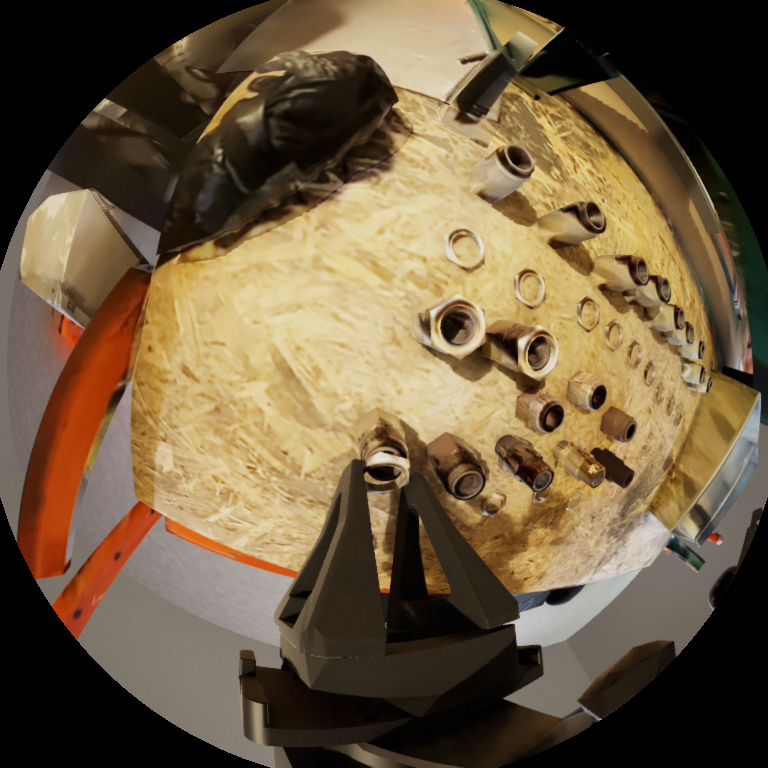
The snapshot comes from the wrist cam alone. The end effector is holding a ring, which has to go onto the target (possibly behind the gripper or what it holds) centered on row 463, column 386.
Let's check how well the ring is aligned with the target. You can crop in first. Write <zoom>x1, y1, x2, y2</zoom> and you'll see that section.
<zoom>330, 420, 430, 520</zoom>
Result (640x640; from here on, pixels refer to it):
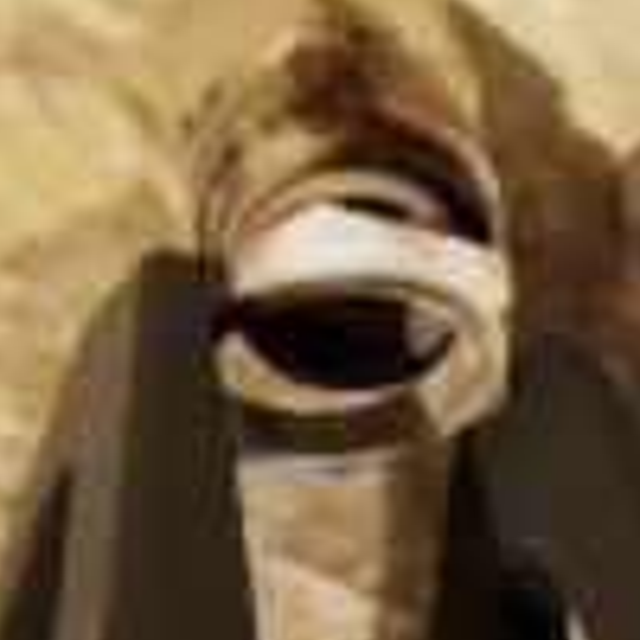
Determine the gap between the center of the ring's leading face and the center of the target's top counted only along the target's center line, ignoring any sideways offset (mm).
8 mm
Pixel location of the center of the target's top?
[361, 280]
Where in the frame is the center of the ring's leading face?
[330, 335]
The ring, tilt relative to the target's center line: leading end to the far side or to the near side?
Near side
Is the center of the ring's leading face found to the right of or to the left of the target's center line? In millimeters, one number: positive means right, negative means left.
-3
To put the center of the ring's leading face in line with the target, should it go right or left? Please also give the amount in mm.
Right, 3 mm
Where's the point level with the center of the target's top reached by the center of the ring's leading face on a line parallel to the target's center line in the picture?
[319, 282]
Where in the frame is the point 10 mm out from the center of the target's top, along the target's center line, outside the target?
[379, 349]
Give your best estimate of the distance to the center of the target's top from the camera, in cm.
13.8 cm
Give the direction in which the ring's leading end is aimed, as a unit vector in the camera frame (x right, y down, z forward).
[-0.12, -0.55, 0.83]
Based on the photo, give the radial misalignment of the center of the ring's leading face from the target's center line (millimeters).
3 mm
